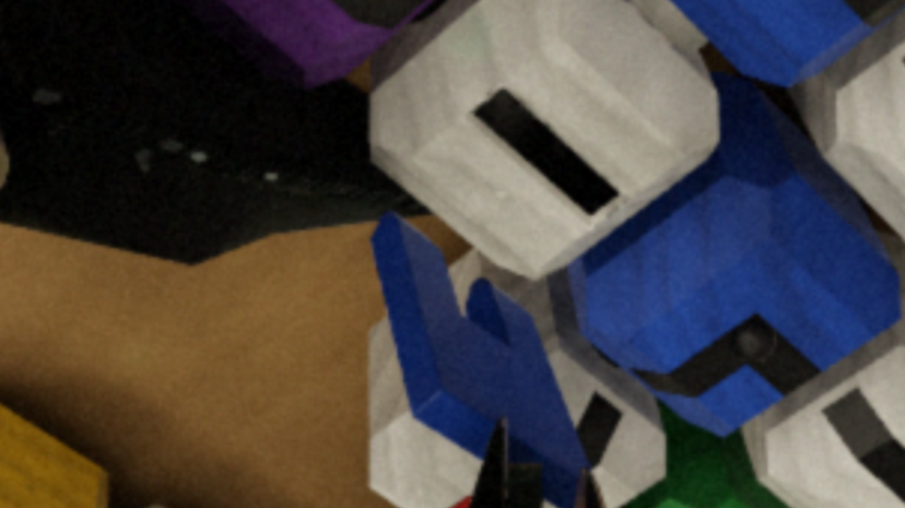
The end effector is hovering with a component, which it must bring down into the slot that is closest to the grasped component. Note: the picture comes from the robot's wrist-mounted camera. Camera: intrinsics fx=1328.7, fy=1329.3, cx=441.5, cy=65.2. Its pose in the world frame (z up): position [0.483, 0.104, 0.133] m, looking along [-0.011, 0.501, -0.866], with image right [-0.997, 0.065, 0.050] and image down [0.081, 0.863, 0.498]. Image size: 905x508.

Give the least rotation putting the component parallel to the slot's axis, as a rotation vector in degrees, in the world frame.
[-1, 8, 0]
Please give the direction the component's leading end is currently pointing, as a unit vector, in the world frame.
[0.14, 0.01, -0.99]
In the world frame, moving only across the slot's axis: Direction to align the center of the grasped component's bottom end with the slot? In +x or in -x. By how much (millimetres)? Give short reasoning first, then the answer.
Move right ≈ 10.1 mm, along [-1.00, -0.08, 0.00]
Move away from the camera ≈ 3.9 mm, along [-0.08, 1.00, 0.00]
x: 10.1 × -1.0 + 3.9 × -0.08 = -10.4 mm
Final answer: -x, 10.4 mm
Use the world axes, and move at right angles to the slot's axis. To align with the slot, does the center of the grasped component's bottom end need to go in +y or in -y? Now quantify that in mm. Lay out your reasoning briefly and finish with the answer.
Move right ≈ 10.1 mm, along [-1.00, -0.08, 0.00]
Move away from the camera ≈ 3.9 mm, along [-0.08, 1.00, 0.00]
y: 10.1 × -0.08 + 3.9 × 1.0 = 3.1 mm
Final answer: +y, 3.1 mm
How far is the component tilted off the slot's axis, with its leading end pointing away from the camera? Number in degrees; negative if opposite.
0
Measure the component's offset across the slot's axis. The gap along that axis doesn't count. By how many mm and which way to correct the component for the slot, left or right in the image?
10.1 mm right
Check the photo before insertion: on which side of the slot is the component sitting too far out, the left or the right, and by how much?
The left, 10.1 mm
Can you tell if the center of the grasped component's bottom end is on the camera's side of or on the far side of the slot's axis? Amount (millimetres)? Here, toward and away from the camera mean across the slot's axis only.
Camera's side, 3.9 mm
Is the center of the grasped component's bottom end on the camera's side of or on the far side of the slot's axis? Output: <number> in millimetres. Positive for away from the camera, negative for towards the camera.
-3.9
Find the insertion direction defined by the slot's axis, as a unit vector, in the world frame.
[0.00, 0.00, -1.00]
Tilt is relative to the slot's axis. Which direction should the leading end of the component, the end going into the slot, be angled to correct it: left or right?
right
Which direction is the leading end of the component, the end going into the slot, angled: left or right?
left
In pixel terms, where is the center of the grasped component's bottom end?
[446, 258]
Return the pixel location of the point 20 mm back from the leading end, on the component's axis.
[501, 432]
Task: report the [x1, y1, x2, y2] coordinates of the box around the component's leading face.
[370, 201, 517, 310]
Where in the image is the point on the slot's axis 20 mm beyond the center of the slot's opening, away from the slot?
[578, 294]
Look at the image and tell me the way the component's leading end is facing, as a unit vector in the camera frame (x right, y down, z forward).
[-0.19, -0.47, 0.86]
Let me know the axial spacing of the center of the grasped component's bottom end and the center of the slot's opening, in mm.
17.7 mm
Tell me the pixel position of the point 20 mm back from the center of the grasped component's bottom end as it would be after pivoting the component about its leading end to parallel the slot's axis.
[461, 441]
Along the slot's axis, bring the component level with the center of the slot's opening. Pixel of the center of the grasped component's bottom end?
[435, 138]
